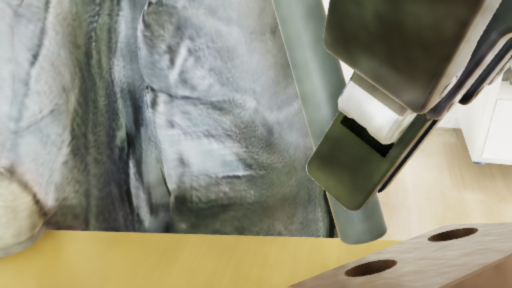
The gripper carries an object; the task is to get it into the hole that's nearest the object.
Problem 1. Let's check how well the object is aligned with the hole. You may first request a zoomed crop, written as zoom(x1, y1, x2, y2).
zoom(260, 38, 510, 288)
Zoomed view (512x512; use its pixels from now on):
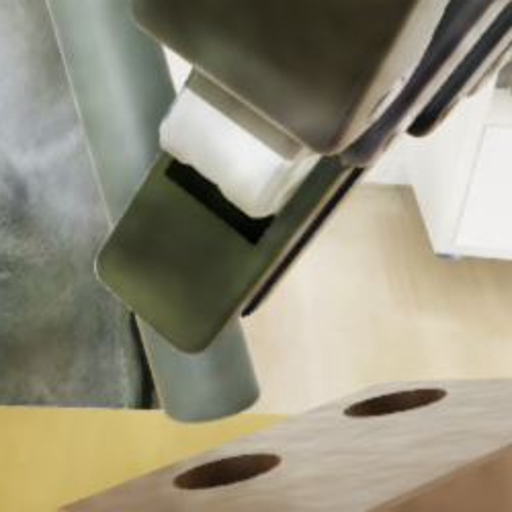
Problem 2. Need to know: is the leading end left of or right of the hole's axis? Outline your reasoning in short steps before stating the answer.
Leading end at (214, 410), hole at (226, 470)
Gap along the axis ≈ 9.2 mm
Pushed straight in, it lands at (231, 466)
Its miss has a component of 6.4 px right
Scale that way ≈ 6.42 px/mm
Offset = 6.4 / 6.42 = 1.0 mm
Answer: Right
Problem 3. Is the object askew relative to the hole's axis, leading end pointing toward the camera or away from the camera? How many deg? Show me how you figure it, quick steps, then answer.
Leading end at (214, 410)
50 mm back along its center line: (129, 111)
If it were straight, that would be at (125, 116)
The difference has a component of 5.3 px toward the camera
At about 1.11 px/mm, that's 5.3 / 1.11 = 4.8 mm
Its back end leans asin(4.8 / 50) = 6° that way, so its leading end points away from the camera
Answer: Away, 6°
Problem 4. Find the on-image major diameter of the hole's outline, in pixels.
111 px
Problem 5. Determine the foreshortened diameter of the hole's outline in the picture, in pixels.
26 px
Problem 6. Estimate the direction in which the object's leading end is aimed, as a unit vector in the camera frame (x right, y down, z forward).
[0.27, 0.96, -0.02]
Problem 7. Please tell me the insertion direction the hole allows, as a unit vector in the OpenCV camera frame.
[0.27, 0.96, -0.11]
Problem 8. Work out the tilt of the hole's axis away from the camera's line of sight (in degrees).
77°
